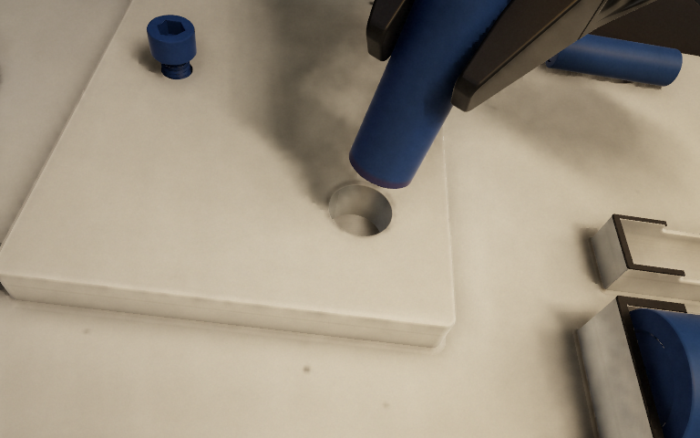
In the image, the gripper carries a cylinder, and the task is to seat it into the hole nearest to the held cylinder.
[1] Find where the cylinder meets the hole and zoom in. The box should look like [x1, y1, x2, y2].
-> [230, 0, 580, 350]
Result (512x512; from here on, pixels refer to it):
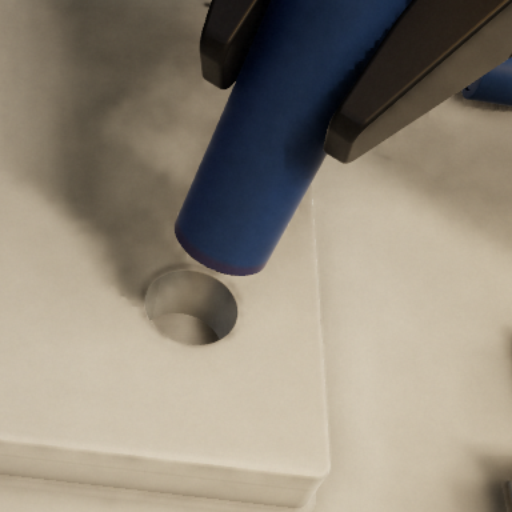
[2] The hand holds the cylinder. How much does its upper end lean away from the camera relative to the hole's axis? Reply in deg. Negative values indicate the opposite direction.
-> 13.0
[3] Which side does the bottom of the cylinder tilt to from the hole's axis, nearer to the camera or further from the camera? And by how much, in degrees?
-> 13.0° nearer
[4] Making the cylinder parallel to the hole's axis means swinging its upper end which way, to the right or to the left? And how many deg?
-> 8.4° left
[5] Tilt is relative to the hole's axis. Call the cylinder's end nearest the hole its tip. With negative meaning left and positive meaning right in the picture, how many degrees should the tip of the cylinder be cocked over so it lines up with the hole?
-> 8.4°
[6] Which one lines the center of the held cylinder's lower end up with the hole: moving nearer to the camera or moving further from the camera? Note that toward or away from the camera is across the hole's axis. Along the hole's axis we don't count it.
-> Further
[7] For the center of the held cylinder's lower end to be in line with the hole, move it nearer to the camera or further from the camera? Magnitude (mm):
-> 1 mm further
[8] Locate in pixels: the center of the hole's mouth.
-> [191, 305]
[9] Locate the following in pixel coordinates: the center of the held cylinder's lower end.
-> [220, 243]
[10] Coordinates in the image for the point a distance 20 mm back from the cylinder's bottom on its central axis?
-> [271, 138]
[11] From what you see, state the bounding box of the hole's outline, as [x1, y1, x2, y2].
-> [145, 270, 237, 344]
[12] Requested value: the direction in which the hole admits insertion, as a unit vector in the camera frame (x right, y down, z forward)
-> [-0.15, 0.58, 0.80]
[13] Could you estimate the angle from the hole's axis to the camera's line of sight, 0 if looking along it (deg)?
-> 38.3
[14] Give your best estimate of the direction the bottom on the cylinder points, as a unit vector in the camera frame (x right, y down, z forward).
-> [-0.33, 0.69, 0.64]
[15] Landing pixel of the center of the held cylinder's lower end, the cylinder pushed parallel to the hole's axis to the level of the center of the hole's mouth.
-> [199, 314]
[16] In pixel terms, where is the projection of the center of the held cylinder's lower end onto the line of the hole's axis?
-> [211, 234]
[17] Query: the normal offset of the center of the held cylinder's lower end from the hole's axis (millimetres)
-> 2
